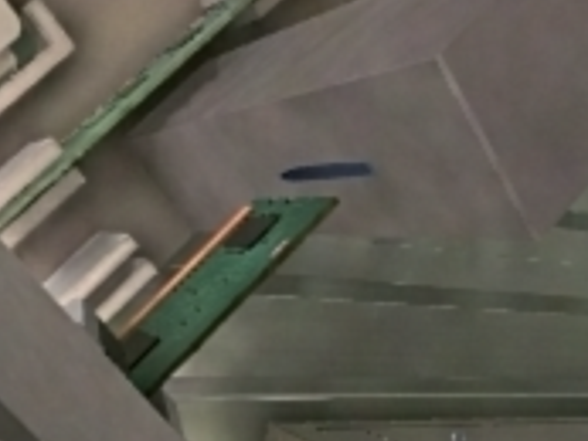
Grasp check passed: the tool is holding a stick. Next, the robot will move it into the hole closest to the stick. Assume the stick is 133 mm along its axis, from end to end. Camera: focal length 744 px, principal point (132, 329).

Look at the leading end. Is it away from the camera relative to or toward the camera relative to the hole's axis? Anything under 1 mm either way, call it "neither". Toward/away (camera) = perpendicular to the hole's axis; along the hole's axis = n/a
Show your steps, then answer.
Leading end at (293, 199), hole at (321, 172)
Gap along the axis ≈ 13.5 mm
Pushed straight in, it lands at (334, 159)
Its miss has a component of 18.4 px toward the camera
Scale that way ≈ 2.38 px/mm
Offset = 18.4 / 2.38 = 7.7 mm
=> toward

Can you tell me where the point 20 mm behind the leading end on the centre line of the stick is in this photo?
(230, 263)

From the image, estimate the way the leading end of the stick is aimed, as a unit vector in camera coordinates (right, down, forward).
[0.69, -0.70, 0.18]

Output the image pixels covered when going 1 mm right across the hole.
4.4

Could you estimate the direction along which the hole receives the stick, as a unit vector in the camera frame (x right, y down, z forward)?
[0.69, -0.69, 0.20]

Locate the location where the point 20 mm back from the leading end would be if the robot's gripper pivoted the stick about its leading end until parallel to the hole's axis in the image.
(231, 262)
